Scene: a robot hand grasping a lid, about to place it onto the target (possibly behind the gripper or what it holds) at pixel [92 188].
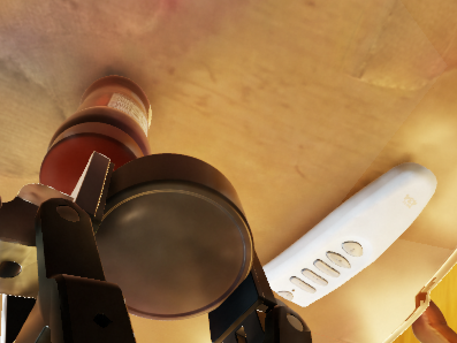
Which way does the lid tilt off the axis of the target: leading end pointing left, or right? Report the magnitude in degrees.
right, 1 deg

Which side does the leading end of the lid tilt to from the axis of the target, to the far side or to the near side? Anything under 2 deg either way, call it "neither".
neither
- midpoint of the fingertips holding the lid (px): (160,214)
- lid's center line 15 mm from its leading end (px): (166,252)
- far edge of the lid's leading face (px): (155,282)

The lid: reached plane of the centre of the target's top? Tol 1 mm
no
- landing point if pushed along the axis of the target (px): (163,193)
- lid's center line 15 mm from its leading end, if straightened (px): (167,251)
